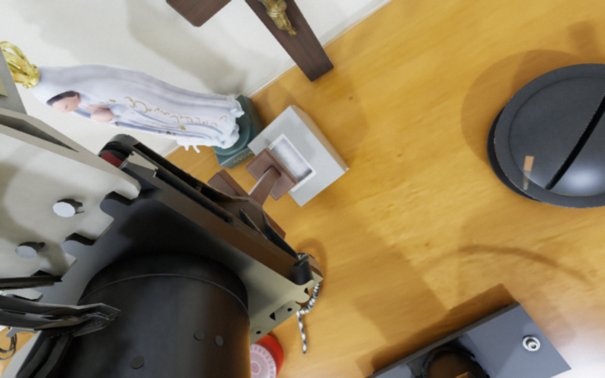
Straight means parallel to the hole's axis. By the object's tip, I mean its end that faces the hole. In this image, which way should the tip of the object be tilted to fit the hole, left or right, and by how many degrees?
Right, 5 degrees
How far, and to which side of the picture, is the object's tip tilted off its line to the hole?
5° to the left
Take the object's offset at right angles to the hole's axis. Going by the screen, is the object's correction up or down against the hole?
The correction is up on the screen.
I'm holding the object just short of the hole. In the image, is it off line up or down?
down
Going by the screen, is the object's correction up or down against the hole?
The correction is up on the screen.
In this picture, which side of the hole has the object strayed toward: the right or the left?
It has strayed toward the left.
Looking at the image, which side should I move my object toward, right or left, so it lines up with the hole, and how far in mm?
Right, 12 mm
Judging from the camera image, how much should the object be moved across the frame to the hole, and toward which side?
12 mm toward the right
